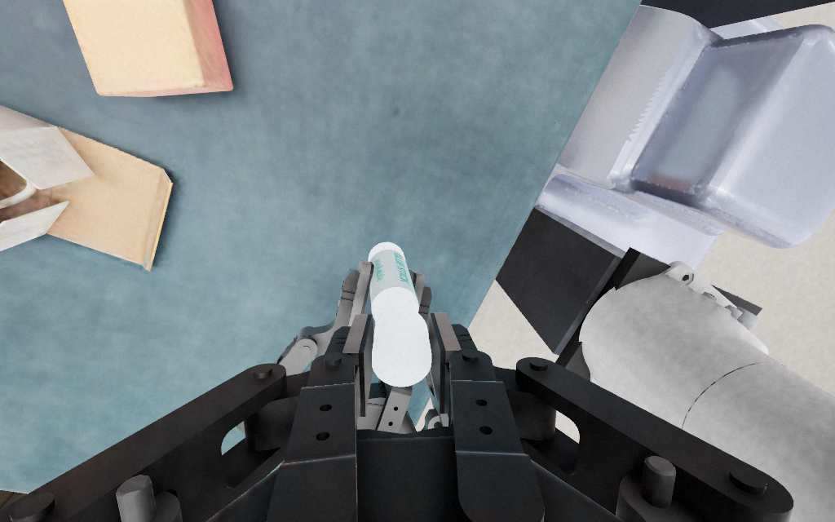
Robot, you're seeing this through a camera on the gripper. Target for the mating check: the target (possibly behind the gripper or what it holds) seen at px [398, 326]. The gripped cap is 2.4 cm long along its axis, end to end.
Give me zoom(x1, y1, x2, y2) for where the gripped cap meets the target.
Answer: zoom(340, 280, 460, 400)
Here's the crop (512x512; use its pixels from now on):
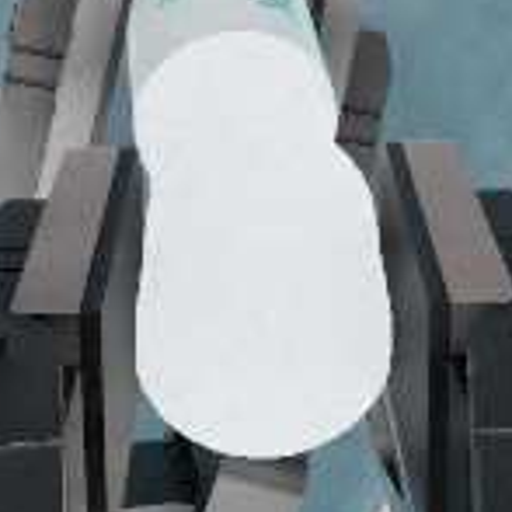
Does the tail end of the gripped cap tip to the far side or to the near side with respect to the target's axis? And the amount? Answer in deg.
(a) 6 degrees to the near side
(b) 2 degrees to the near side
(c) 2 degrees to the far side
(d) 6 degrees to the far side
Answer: a
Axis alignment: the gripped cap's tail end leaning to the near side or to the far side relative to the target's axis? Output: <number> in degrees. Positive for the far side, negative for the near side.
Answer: -6
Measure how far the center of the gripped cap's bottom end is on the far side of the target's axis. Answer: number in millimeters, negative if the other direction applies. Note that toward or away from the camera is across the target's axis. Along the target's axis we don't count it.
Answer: 2
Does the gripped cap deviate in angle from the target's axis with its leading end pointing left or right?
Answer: Right
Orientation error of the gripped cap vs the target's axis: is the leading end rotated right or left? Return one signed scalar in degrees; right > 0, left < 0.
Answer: 4
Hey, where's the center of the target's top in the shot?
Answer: x=250, y=201
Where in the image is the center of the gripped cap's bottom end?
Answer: x=261, y=225
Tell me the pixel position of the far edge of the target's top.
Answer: x=265, y=282
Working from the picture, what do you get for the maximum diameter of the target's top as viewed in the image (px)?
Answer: 195 px
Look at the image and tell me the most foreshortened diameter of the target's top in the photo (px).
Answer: 165 px
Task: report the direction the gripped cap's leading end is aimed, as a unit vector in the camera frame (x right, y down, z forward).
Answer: [-0.05, -0.28, 0.96]
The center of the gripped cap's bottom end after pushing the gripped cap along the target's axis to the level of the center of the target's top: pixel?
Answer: x=259, y=215
